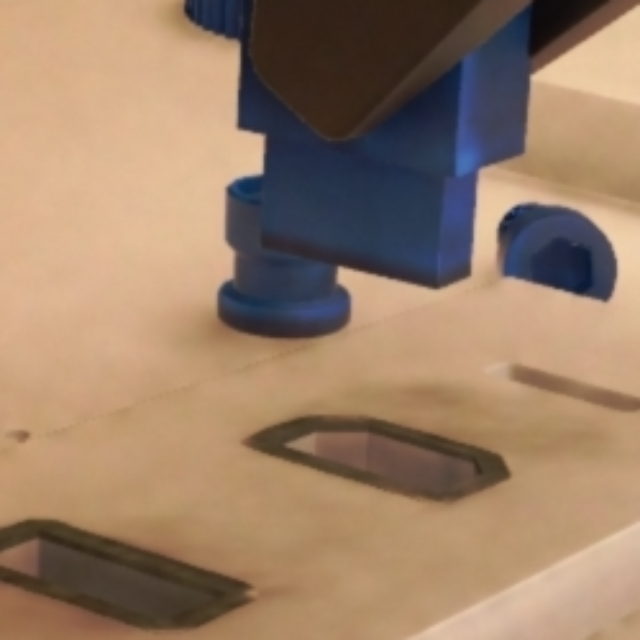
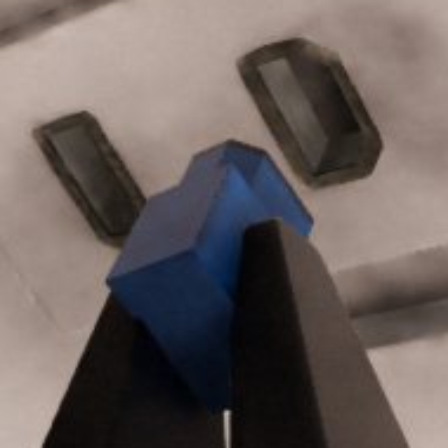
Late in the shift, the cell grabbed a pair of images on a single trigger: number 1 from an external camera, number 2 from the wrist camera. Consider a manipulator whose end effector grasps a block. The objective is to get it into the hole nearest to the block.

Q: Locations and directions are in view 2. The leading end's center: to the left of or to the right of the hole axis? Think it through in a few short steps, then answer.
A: Leading end at (261, 197), hole at (316, 114)
Gap along the axis ≈ 18.6 mm
Pushed straight in, it lands at (297, 117)
Its miss has a component of 16.0 px to the left
Scale that way ≈ 7.46 px/mm
Offset = 16.0 / 7.46 = 2.1 mm
So: Left
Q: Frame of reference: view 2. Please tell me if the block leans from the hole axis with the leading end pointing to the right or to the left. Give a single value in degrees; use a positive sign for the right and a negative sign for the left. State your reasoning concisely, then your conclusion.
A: Leading end at (261, 197)
20 mm back along its center line: (216, 303)
If it were straight, that would be at (214, 302)
The difference has a component of 2.4 px to the right
At about 9.14 px/mm, that's 2.4 / 9.14 = 0.3 mm
Its back end leans asin(0.3 / 20) = 1° that way, so its leading end points to the left
So: -1
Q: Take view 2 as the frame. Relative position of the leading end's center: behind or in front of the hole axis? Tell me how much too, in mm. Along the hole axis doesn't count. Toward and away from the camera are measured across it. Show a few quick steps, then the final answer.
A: View 2: leading end at (261, 197), hole at (316, 114)
View 1: leading end at (375, 257), hole at (387, 453)
Let g be the gap along the axis, d the offset away from view 2's camera, and s the offset to the right in view 2
s ≈ -2.1 mm
In view 2 it looks 12.0 mm out along the axis: 0.56 g + 0.83 d + 0.01 s = 12.0
In view 1 it looks 16.8 mm out along the axis: 0.94 g - 0.34 d + 0.05 s = 16.8
Solving: g = 18.7 mm, d = 1.9 mm
So: 1.9 mm behind
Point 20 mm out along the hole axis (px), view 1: (398, 237)
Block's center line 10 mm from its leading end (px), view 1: (381, 144)
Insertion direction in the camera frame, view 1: [-0.11, 0.93, 0.35]
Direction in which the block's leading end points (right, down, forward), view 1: [-0.12, 0.93, 0.34]
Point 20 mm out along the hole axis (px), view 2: (279, 200)
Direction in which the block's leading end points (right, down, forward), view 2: [0.23, -0.60, 0.76]
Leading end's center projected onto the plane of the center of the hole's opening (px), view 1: (365, 460)
